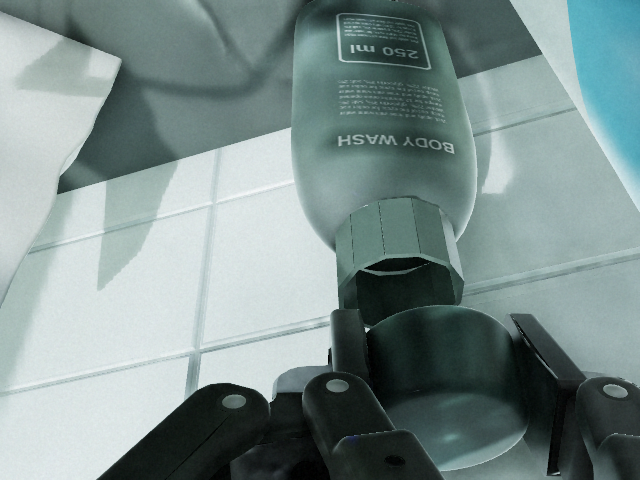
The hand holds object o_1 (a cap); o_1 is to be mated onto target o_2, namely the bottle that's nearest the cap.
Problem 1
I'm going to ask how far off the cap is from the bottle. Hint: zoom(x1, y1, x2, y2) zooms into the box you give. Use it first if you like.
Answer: zoom(290, 150, 620, 480)
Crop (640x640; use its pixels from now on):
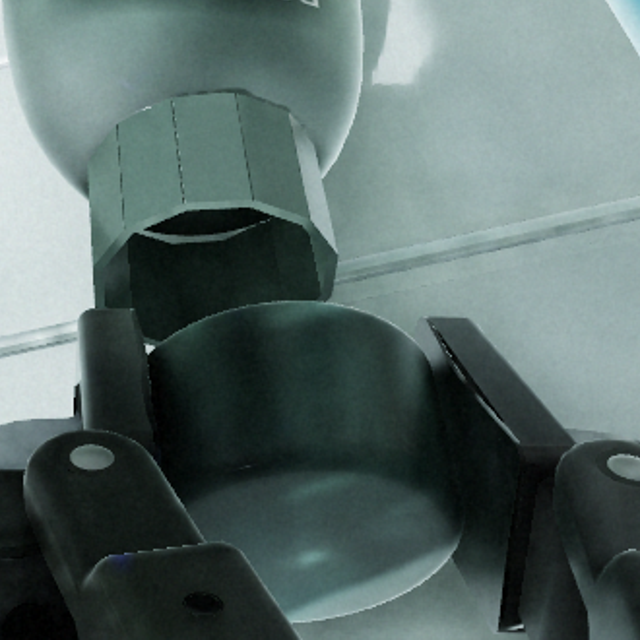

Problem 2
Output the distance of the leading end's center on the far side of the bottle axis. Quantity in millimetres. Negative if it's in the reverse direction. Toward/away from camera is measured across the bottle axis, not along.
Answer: 2.9

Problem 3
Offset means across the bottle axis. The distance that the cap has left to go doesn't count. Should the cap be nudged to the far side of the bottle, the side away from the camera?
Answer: No

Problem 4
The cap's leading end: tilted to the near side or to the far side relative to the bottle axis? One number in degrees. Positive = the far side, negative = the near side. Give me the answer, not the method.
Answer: 4

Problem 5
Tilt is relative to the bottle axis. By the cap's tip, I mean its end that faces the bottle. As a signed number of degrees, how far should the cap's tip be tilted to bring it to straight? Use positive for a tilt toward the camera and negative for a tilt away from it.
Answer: +4°
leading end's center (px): [276, 386]
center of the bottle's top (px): [214, 282]
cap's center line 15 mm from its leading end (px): [293, 488]
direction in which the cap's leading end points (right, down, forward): [0.00, -0.68, 0.74]
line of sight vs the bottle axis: 52°
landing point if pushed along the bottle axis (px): [259, 289]
